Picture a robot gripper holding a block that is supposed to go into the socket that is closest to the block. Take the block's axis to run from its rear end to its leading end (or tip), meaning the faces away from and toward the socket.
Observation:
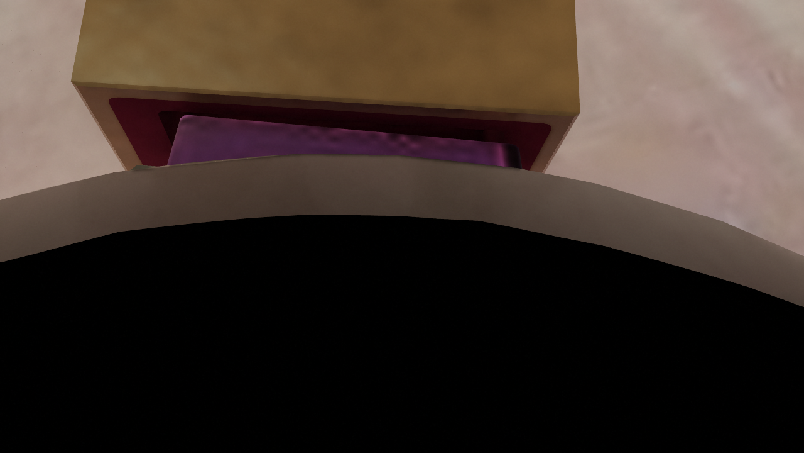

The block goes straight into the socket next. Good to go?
Not yet. Tilt the block's rear end 23.3° farther from the camera, pivoting on its leading end. Turn it 2.2° counterclockwise, as seen from its rear end. Move the block 3.0 mm left and 2.6 mm farther from the camera. Then push it straight in.

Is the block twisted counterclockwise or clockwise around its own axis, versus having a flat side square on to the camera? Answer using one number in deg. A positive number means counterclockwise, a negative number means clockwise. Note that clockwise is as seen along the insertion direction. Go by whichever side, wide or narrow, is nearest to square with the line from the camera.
-1.4

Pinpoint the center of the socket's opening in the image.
(334, 157)

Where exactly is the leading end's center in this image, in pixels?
(347, 189)

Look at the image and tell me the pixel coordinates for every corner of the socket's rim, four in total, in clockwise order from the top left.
(156, 110), (506, 131), (478, 196), (187, 180)

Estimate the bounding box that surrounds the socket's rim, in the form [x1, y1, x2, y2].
[156, 110, 506, 196]

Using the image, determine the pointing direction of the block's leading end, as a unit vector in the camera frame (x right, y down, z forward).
[0.00, -0.73, 0.68]

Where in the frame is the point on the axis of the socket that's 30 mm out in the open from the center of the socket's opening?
(325, 300)

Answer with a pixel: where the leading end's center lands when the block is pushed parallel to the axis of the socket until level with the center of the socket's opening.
(349, 153)

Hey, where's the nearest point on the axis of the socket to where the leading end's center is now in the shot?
(331, 193)
